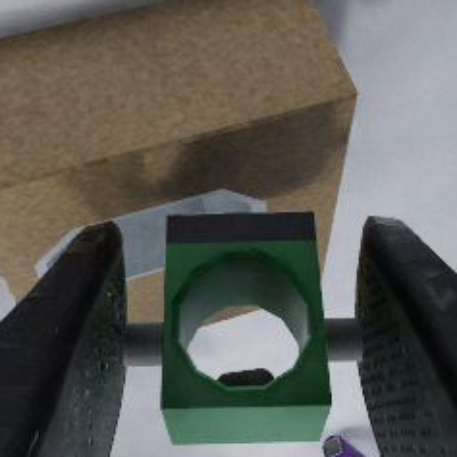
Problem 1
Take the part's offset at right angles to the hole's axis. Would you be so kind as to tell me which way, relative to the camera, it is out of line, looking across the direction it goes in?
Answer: Toward the camera
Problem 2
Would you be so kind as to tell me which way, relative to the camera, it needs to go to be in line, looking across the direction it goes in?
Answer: Away from the camera
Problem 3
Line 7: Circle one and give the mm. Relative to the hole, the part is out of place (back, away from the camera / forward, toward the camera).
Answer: Forward, toward the camera, 12.0 mm
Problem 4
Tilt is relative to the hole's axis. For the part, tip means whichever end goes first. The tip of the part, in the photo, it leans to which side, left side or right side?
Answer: right
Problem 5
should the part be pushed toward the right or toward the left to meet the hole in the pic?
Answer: toward the left
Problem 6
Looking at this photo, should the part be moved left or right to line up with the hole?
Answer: It should be moved left.
